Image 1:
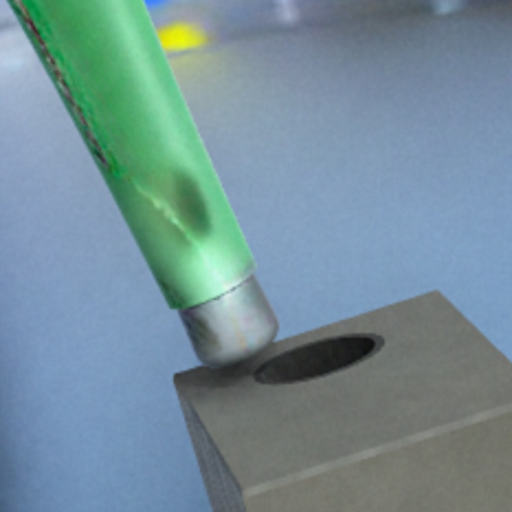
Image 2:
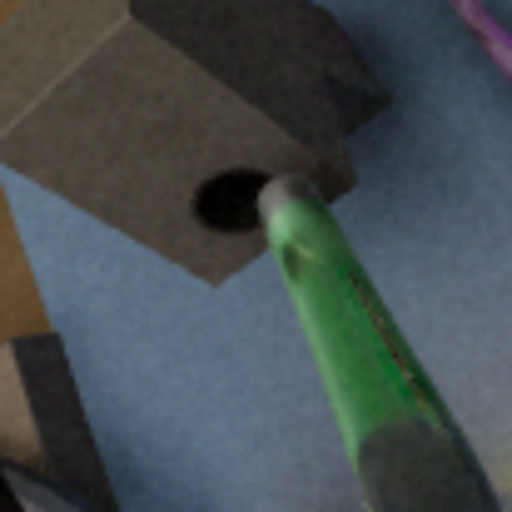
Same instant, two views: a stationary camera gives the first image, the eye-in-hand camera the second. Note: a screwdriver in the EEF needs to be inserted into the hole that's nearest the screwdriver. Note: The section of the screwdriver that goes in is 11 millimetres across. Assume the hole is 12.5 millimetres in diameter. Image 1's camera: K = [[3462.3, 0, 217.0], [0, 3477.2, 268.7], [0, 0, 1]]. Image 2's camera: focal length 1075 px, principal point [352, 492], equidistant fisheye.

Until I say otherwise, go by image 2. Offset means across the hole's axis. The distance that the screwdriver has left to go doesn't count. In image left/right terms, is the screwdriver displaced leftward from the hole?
No
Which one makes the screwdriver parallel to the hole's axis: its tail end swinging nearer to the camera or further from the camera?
Further
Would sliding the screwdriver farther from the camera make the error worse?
No
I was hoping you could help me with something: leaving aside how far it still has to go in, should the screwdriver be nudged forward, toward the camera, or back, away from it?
back
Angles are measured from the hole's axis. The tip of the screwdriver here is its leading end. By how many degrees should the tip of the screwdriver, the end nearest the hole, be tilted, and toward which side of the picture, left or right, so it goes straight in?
9° to the right
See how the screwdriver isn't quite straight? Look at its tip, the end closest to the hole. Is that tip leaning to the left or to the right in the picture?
Left
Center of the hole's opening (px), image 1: [318, 358]
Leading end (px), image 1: [244, 352]
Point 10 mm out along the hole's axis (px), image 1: [293, 271]
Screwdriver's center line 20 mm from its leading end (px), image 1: [165, 186]
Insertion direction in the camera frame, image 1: [0.28, 0.93, 0.24]
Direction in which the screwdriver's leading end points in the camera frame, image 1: [0.42, 0.88, 0.21]
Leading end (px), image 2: [284, 193]
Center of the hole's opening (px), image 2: [236, 201]
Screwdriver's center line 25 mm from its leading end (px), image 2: [338, 303]
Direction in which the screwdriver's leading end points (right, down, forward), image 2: [-0.34, -0.78, 0.52]
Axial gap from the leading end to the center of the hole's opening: 2.5 mm
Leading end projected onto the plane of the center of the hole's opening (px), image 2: [281, 182]
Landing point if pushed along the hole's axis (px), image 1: [250, 374]
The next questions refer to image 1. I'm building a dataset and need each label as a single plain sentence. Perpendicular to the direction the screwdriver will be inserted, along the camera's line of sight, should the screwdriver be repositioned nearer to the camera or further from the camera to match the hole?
It should be repositioned nearer to the camera.
